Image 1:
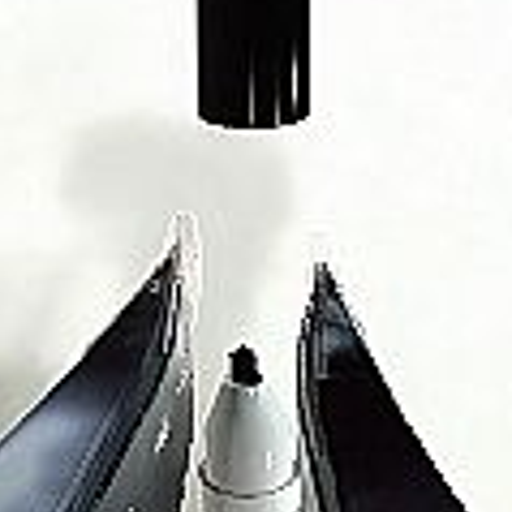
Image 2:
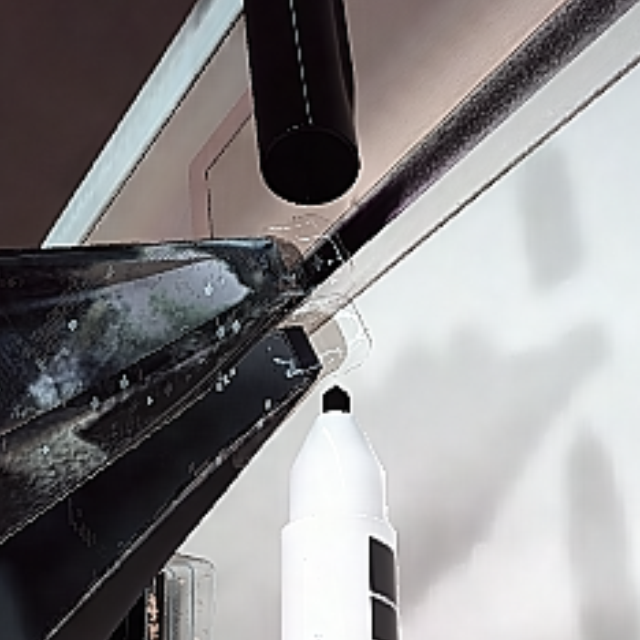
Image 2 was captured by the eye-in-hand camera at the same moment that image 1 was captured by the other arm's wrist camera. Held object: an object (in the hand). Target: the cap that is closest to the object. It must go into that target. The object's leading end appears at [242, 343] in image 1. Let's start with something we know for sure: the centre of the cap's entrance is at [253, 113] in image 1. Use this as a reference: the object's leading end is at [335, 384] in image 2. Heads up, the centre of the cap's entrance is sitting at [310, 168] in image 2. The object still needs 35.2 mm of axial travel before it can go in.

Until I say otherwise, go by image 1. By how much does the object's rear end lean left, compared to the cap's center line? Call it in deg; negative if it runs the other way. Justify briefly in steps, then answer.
Leading end at [242, 343]
20 mm back along its center line: [247, 454]
If it were straight, that would be at [247, 447]
The difference has a component of 0.3 px right
At about 6.54 px/mm, that's 0.3 / 6.54 = 0.0 mm
Its rear end leans asin(0.0 / 20) = 0° that way
Final answer: 0
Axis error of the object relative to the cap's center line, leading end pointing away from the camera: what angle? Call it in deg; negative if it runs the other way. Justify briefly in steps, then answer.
Leading end at [242, 343]
20 mm back along its center line: [247, 454]
If it were straight, that would be at [247, 447]
The difference has a component of 7.1 px towards the camera
At about 3.87 px/mm, that's 7.1 / 3.87 = 1.8 mm
Its rear end leans asin(1.8 / 20) = 5° that way, so its leading end points away from the camera
Final answer: +5
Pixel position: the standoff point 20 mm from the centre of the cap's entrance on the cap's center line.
[255, 250]
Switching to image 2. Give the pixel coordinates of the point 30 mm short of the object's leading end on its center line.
[339, 583]
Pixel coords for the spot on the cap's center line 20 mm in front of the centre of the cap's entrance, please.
[324, 283]
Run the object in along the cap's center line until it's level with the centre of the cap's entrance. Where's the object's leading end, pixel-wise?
[310, 179]
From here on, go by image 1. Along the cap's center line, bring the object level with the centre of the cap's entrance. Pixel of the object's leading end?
[237, 114]
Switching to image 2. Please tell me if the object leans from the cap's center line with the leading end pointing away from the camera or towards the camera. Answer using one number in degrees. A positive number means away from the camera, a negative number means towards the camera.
0
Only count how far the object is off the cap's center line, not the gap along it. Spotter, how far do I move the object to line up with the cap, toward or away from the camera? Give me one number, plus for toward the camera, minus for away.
+2.1 mm
